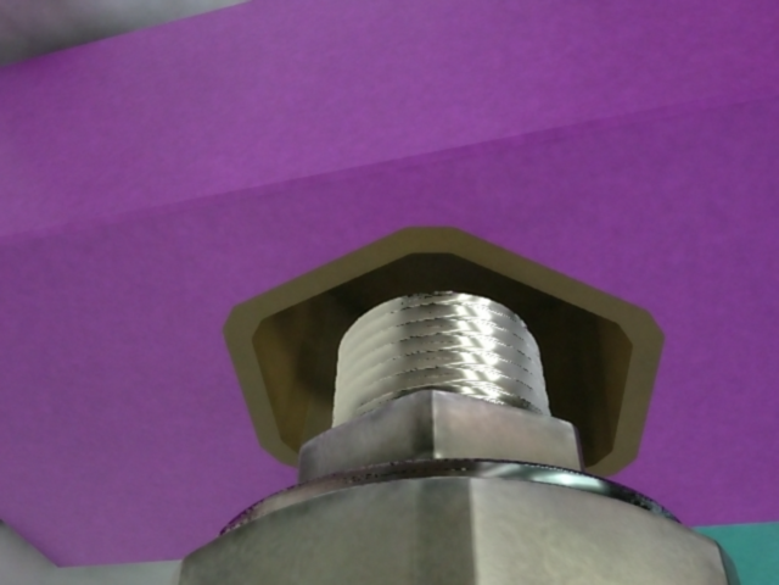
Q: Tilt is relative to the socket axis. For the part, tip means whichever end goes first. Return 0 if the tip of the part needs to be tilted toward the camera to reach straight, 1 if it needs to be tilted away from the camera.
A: 1
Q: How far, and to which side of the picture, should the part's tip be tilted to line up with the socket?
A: 5° to the right
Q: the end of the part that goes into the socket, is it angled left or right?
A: left
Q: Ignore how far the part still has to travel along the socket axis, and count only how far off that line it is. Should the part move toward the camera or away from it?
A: away
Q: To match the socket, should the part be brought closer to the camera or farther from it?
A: Farther
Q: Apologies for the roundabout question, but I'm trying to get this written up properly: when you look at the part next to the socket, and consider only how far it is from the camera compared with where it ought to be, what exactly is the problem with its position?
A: It's too close to the camera
